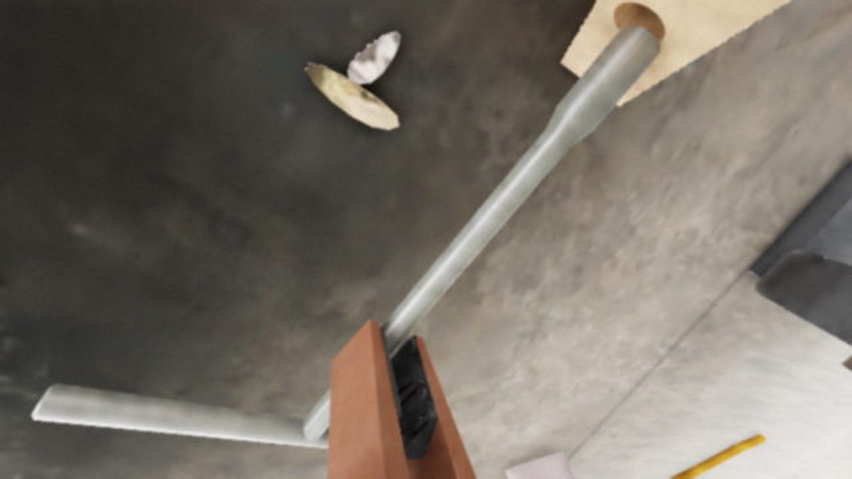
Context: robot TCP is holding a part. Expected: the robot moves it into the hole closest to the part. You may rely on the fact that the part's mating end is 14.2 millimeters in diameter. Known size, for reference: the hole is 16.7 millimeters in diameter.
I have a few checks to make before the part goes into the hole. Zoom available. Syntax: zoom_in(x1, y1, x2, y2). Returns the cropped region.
zoom_in(540, 0, 750, 210)
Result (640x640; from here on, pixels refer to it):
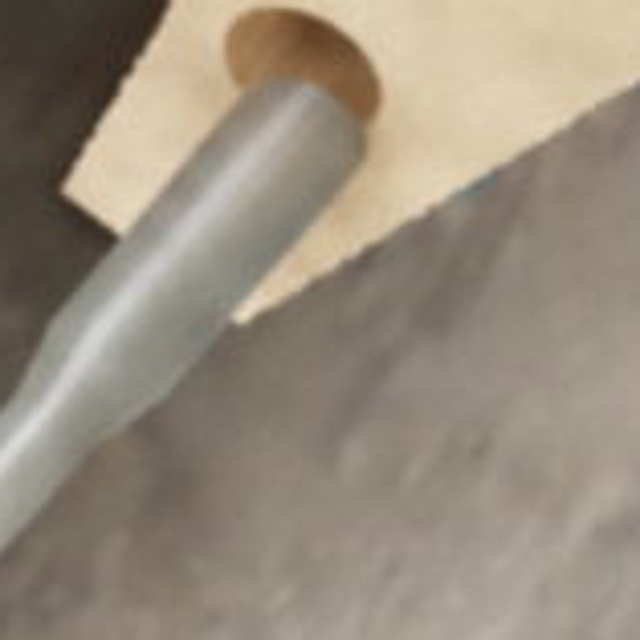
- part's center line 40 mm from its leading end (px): (27, 450)
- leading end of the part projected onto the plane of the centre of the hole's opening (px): (313, 115)
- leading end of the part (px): (301, 129)

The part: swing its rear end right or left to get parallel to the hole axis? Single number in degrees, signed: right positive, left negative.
+0.8
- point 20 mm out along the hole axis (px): (153, 252)
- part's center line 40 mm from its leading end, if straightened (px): (32, 453)
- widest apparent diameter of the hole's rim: 173 px
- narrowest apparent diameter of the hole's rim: 111 px

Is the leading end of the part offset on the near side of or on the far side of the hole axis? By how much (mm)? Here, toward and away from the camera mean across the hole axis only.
far side, 4.0 mm
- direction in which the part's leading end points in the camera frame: [0.61, -0.76, -0.23]
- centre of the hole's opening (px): (299, 75)
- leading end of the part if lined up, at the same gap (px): (287, 89)
